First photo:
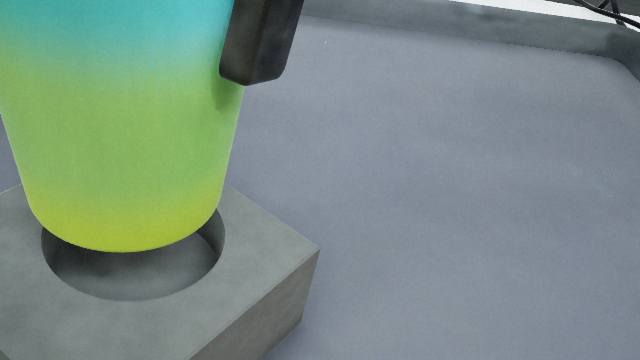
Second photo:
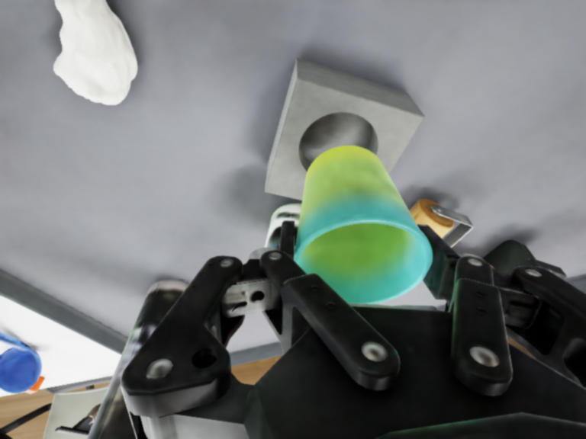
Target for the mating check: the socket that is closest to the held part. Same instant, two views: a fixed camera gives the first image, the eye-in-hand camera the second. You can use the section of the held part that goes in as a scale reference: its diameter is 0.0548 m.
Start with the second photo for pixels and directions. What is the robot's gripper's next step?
Shift the held part 8 mm closer to the camera. Then push it straight in.
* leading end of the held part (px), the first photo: (128, 190)
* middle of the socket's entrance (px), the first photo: (136, 231)
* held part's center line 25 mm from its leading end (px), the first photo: (126, 116)
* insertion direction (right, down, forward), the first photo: [-0.18, 0.76, 0.62]
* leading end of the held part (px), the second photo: (344, 178)
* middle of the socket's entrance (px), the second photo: (338, 150)
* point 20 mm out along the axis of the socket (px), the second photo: (341, 166)
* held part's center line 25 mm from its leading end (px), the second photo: (348, 202)
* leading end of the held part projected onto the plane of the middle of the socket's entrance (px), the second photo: (340, 159)
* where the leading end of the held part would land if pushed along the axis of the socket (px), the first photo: (129, 248)
